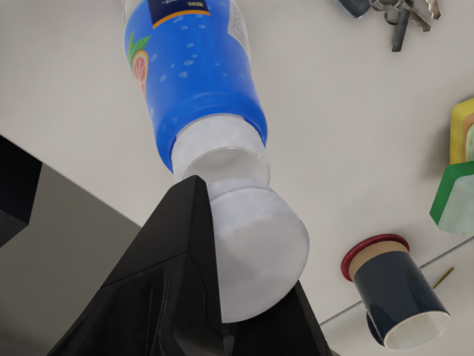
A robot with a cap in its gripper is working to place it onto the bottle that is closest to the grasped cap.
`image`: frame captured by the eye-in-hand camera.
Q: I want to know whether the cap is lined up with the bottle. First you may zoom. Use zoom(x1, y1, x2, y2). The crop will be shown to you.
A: zoom(80, 90, 310, 320)
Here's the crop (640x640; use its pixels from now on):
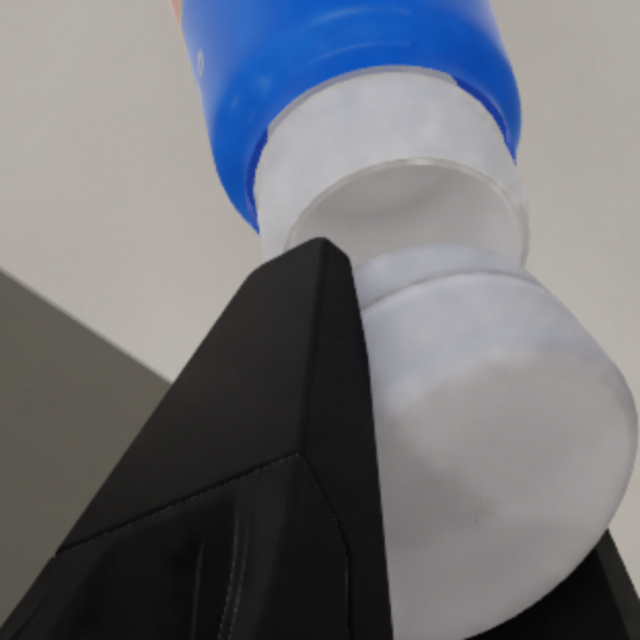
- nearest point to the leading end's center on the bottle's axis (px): (435, 371)
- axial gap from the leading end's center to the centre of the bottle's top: 20 mm
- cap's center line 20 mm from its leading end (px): (482, 507)
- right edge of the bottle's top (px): (529, 226)
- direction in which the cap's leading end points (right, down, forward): [-0.44, -0.47, 0.76]
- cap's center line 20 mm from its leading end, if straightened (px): (434, 538)
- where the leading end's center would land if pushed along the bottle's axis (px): (372, 283)
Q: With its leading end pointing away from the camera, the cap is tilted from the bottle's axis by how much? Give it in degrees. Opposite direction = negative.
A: 5
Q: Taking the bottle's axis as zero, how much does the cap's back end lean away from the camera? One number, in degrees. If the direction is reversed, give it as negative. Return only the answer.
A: -5
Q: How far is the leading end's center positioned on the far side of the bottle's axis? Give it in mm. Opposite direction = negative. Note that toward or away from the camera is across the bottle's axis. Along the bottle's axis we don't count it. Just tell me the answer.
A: 3
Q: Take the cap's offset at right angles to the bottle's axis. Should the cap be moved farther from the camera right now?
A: No
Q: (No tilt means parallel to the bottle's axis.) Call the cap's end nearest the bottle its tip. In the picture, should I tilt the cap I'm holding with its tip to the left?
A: No
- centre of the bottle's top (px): (404, 259)
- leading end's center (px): (400, 396)
